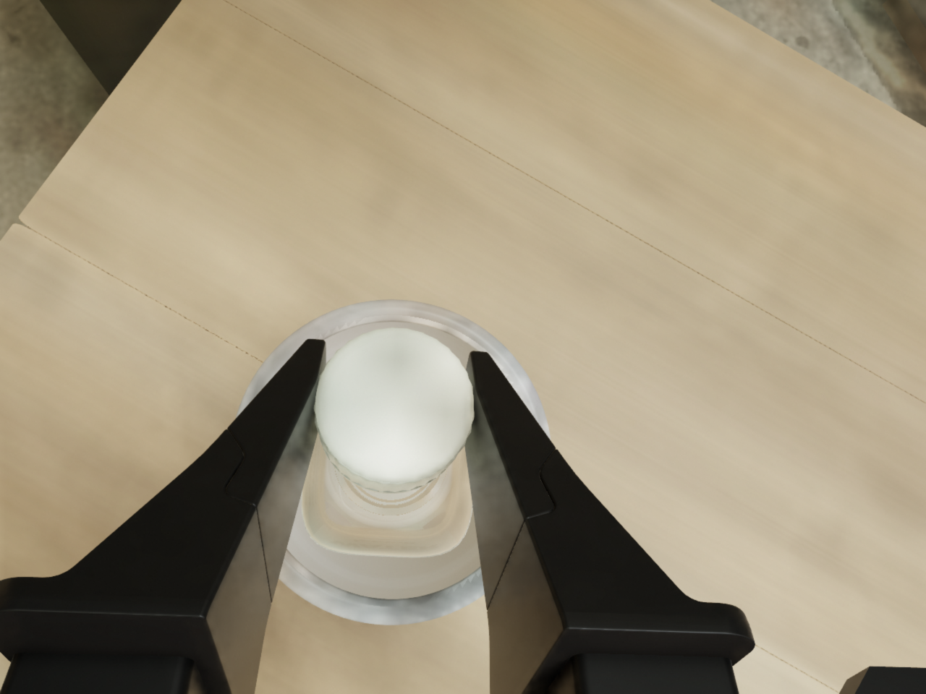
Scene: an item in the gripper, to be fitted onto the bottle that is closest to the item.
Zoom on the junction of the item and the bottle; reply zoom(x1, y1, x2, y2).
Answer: zoom(220, 250, 520, 550)
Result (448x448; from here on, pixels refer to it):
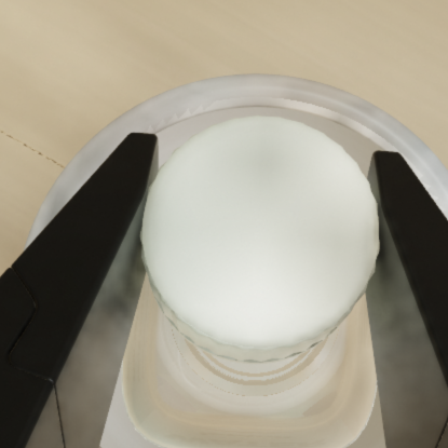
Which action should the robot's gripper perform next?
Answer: Tilt the item's top 7° toward the bottom of the picture, pivoting on its leading end. Shift the item 7 mm toward the bottom of the picture. Then slide it straight on.
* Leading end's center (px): (256, 254)
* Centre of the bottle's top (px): (256, 306)
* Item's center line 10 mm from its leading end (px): (259, 241)
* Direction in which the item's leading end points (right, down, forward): [-0.13, 0.28, 0.95]
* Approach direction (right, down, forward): [-0.10, 0.17, 0.98]
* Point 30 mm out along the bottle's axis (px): (259, 300)
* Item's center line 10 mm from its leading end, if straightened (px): (257, 249)
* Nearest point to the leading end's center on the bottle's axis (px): (257, 304)
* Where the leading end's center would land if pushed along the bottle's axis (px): (256, 259)
